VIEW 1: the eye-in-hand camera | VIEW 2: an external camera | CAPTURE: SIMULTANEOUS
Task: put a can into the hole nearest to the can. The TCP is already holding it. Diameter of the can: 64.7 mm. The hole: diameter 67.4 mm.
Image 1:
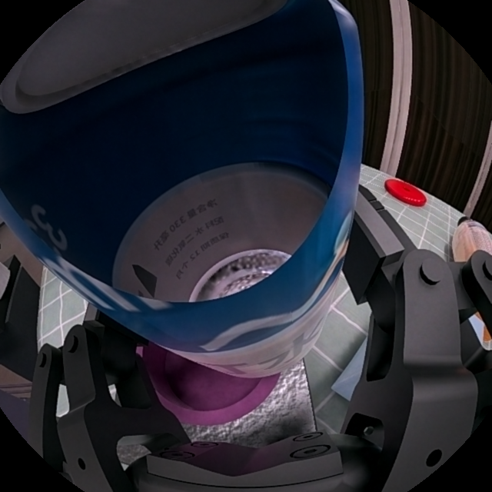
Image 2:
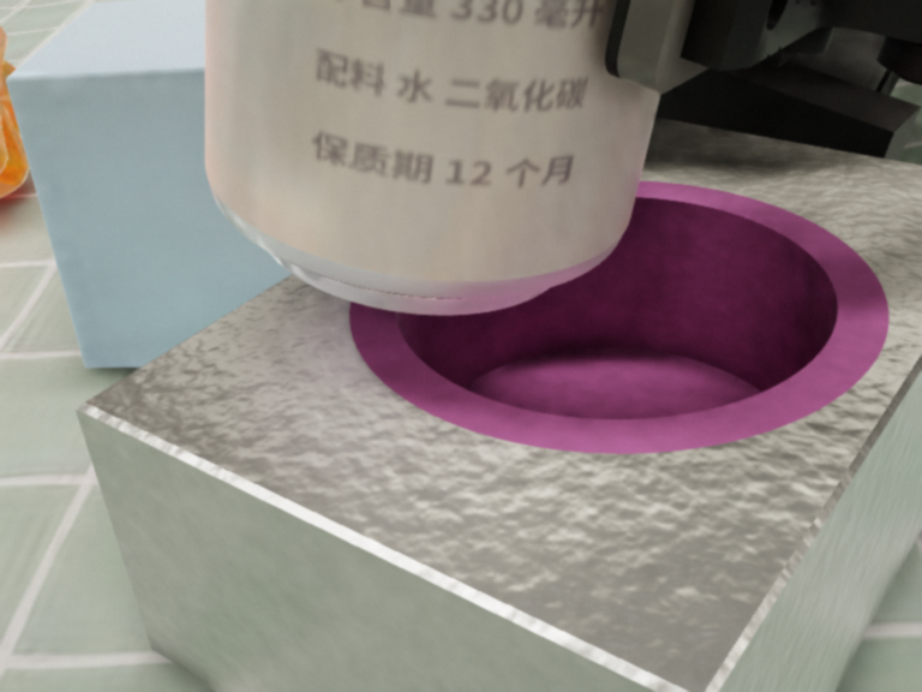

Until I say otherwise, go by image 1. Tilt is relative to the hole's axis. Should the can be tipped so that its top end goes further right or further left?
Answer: right
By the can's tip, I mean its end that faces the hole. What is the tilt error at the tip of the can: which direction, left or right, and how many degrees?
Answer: Right, 10.9°
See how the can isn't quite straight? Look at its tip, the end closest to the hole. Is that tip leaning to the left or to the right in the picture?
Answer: Right
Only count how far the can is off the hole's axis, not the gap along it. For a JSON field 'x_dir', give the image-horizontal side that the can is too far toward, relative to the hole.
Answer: right
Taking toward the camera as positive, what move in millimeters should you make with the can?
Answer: 4.9 mm
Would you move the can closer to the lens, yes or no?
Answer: Yes
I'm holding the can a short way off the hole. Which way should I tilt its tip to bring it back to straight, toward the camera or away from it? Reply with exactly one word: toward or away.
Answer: toward
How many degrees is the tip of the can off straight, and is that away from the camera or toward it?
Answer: 3.2°, away from the camera
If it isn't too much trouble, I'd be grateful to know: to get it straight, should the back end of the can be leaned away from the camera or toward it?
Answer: Away
